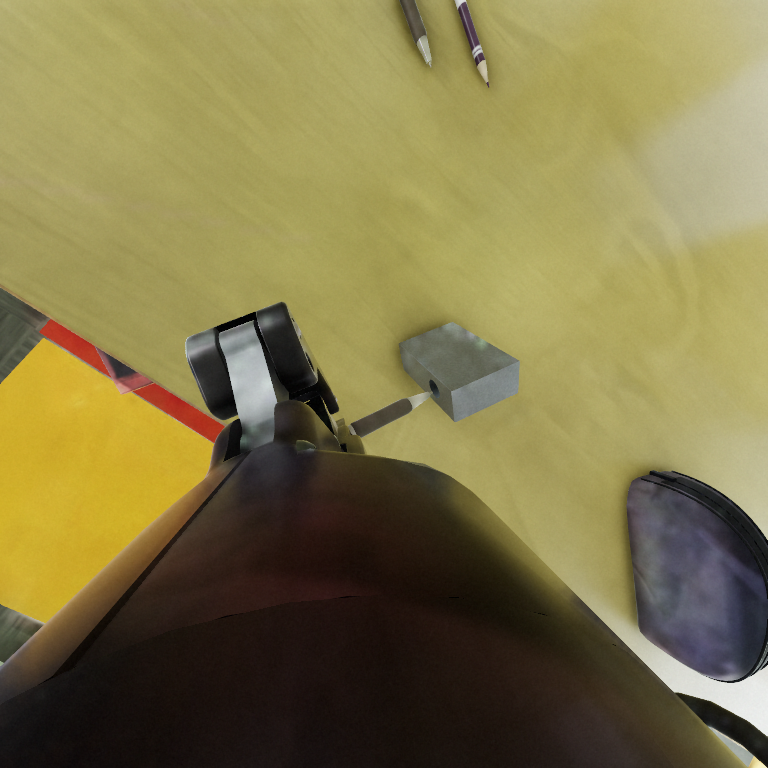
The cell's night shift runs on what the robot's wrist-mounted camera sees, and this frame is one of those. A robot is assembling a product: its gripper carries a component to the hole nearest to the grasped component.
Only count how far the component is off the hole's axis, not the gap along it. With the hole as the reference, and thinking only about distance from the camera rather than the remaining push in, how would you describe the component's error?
Closer to the camera than the target

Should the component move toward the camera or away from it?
away

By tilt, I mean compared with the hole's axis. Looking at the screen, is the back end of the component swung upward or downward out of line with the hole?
downward

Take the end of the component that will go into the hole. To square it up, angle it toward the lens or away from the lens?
Toward the lens

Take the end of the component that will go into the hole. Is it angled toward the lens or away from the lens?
Away from the lens

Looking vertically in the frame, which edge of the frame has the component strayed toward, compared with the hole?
The bottom edge

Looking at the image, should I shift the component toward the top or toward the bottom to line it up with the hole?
Shift it toward the top of the image.

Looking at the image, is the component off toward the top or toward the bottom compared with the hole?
It's off toward the bottom of the image.
